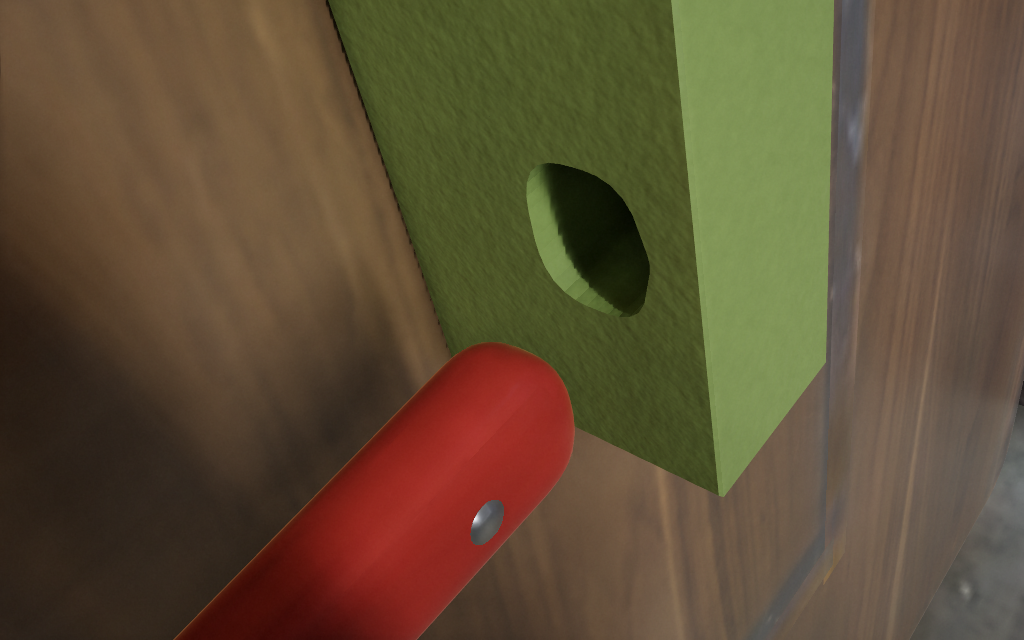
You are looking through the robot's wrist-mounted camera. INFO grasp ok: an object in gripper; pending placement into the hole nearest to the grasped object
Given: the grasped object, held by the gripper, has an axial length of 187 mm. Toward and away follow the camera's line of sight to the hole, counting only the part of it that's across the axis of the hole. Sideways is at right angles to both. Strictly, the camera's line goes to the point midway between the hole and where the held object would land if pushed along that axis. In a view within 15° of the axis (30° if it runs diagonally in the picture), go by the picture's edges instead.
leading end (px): (543, 380)
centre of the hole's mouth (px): (585, 243)
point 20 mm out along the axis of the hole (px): (464, 355)
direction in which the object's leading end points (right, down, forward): [0.62, -0.61, 0.50]
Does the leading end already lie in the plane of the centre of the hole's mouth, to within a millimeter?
no
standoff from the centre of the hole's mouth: 16.7 mm
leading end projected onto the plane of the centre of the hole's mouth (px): (639, 283)
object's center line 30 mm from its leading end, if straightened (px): (318, 608)
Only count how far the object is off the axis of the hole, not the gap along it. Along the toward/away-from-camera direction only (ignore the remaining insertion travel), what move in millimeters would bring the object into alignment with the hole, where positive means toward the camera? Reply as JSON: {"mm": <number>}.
{"mm": -1.9}
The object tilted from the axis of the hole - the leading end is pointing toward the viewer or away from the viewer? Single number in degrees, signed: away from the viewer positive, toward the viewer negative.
1
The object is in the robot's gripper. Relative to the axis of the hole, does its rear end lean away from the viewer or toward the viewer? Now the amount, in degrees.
toward, 1 degree
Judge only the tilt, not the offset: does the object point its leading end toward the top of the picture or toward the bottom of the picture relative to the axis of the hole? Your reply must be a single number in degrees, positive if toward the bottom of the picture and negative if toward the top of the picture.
-1
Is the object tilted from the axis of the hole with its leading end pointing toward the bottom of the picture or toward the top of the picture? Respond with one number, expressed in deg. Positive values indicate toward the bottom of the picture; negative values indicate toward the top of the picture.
-1
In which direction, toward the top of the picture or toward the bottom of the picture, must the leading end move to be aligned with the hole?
up
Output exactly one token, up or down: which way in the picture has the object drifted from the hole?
down
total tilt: 1 degree
